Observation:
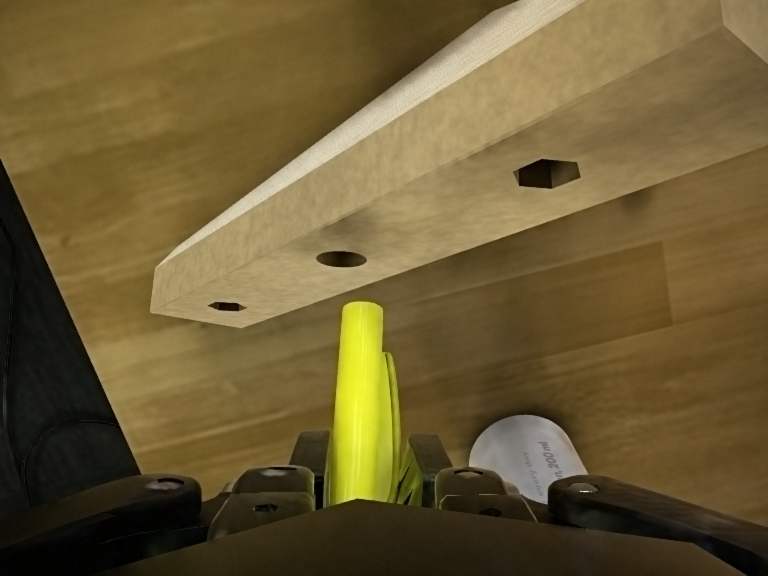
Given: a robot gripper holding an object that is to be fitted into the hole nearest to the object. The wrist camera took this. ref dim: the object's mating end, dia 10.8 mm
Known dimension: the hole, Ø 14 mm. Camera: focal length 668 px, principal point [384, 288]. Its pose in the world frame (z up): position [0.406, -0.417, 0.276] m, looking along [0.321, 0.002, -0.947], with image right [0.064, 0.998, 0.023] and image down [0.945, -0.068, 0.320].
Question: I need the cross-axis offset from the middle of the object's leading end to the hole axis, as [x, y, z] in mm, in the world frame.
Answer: [1.8, -6.5, -3.5]
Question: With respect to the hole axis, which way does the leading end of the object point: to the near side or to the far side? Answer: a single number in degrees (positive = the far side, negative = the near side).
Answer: +9
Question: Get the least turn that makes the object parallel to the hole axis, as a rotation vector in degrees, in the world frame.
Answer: [1, 10, 1]
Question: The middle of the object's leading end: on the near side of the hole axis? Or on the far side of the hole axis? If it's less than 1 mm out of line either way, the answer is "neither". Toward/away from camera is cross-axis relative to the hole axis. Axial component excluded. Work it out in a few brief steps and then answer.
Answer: Leading end at [362, 309], hole at [341, 259]
Gap along the axis ≈ 15.0 mm
Pushed straight in, it lands at [364, 255]
Its miss has a component of 5.1 px to the near side
Scale that way ≈ 1.18 px/mm
Offset = 5.1 / 1.18 = 4.3 mm
Answer: near side
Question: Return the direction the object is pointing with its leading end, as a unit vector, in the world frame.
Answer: [-0.71, 0.09, -0.70]
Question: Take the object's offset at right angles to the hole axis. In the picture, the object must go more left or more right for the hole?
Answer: More left
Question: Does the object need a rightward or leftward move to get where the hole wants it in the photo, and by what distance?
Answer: Leftward, 6.2 mm
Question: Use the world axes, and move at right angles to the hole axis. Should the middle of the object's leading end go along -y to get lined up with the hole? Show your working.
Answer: Move right ≈ -6.2 mm, along [0.11, 0.99, -0.01]
Move to the far side ≈ 4.3 mm, along [0.57, -0.07, -0.82]
y: -6.2 × 0.99 + 4.3 × -0.07 = -6.4 mm
Answer: yes
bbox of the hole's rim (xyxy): [316, 251, 366, 267]
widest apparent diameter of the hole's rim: 51 px
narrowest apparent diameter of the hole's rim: 16 px
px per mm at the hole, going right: 3.6
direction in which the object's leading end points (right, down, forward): [0.03, -0.90, 0.43]
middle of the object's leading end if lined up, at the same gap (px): [339, 312]
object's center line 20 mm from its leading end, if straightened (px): [360, 385]
